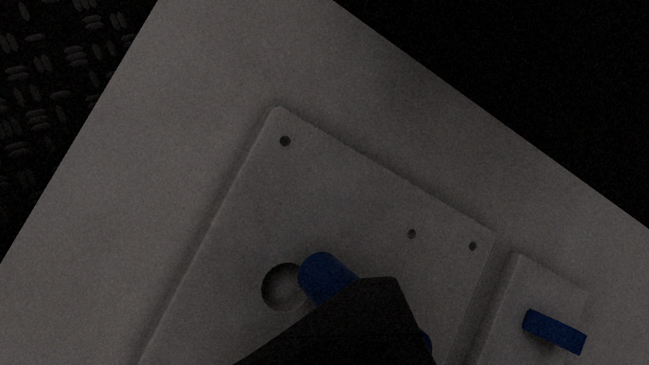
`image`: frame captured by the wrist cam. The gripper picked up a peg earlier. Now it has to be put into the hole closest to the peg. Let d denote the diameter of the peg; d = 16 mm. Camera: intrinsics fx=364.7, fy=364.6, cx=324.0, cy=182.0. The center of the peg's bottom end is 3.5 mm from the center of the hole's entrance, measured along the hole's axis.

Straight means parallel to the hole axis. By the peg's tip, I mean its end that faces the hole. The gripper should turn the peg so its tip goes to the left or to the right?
So the tip goes to the right.
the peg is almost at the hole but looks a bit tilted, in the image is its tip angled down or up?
its tip is angled up.
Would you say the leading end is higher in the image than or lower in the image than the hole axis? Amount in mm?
higher, 5.2 mm
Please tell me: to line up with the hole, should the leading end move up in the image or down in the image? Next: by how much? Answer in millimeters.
down, 5.2 mm
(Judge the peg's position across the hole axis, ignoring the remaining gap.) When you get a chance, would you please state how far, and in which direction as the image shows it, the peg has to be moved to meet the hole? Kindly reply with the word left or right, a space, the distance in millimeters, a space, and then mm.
left 10.6 mm
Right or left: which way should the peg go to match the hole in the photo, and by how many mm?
Left, 10.6 mm
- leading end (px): (318, 272)
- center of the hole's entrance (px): (286, 287)
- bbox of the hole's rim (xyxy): [261, 263, 309, 312]
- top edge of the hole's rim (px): (286, 262)
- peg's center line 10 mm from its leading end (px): (330, 285)
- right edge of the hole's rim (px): (310, 285)
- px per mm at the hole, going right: 2.8
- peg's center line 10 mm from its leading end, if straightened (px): (327, 280)
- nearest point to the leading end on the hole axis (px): (288, 290)
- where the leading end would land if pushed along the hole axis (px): (315, 270)
